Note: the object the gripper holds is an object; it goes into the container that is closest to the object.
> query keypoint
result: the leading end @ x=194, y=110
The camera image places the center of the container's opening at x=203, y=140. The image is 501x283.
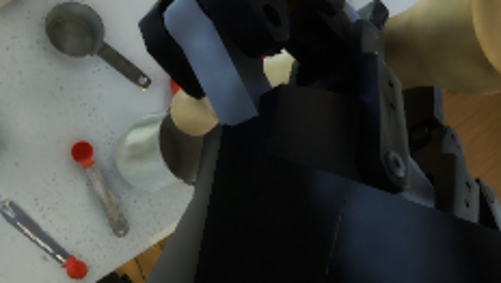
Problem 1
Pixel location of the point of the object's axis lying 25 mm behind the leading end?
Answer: x=204, y=107

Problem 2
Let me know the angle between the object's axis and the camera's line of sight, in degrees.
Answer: 19.6

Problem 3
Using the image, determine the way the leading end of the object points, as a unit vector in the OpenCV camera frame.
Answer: [-0.37, 0.08, 0.93]

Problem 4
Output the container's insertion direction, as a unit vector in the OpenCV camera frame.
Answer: [-0.43, 0.15, 0.89]

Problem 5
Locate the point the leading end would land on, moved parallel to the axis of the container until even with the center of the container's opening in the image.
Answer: x=192, y=111

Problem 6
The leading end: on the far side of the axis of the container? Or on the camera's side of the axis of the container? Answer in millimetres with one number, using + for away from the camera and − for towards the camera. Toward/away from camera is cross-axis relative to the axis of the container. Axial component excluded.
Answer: 0

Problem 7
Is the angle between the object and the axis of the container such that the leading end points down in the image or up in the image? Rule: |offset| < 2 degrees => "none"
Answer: up

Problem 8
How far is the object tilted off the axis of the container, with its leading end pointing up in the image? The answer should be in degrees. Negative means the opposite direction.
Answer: 2.8

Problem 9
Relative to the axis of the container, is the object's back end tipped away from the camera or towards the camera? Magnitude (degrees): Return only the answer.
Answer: 5.1 degrees towards
